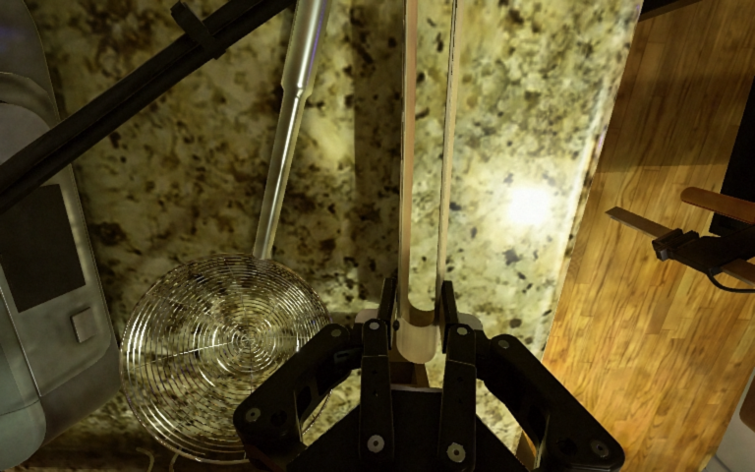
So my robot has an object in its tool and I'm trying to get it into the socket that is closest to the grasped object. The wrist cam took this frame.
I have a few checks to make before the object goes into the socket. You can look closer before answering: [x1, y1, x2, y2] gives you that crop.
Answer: [330, 250, 530, 450]
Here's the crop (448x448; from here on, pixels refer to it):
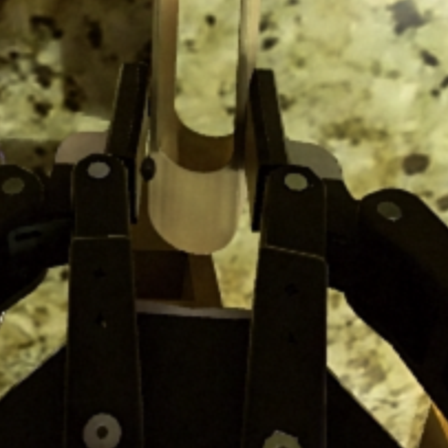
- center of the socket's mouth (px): (146, 273)
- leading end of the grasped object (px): (197, 232)
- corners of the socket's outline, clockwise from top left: (101, 248), (187, 251), (195, 300), (102, 298)
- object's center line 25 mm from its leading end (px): (200, 157)
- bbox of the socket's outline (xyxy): [101, 248, 195, 300]
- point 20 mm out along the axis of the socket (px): (152, 216)
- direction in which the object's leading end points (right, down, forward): [0.00, 0.94, 0.34]
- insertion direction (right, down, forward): [-0.06, 0.94, 0.35]
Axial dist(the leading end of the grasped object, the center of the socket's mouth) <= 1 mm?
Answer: no
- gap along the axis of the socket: 13.3 mm
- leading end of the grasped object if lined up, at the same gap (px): (150, 236)
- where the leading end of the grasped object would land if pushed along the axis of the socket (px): (192, 269)
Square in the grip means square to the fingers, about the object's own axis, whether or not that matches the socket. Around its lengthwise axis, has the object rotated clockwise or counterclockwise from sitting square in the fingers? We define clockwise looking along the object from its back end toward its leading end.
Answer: clockwise
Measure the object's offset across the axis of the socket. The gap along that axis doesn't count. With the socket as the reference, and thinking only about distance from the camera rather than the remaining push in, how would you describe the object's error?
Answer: Further from the camera than the target
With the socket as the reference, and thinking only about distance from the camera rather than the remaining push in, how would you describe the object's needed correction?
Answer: Closer to the camera
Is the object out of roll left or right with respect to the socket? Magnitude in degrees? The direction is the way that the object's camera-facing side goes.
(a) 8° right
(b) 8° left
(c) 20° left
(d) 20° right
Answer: c
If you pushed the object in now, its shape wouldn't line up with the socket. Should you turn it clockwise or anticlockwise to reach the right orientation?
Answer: Turn it anticlockwise.
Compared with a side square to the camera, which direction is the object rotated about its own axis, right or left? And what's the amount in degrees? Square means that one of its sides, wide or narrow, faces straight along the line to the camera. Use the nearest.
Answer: 11° left
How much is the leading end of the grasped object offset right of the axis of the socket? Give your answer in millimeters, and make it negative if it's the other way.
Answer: 12.9
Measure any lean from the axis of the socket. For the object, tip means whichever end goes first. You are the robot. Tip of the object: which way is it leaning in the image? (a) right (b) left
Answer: a
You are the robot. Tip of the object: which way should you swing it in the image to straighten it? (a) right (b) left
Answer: b
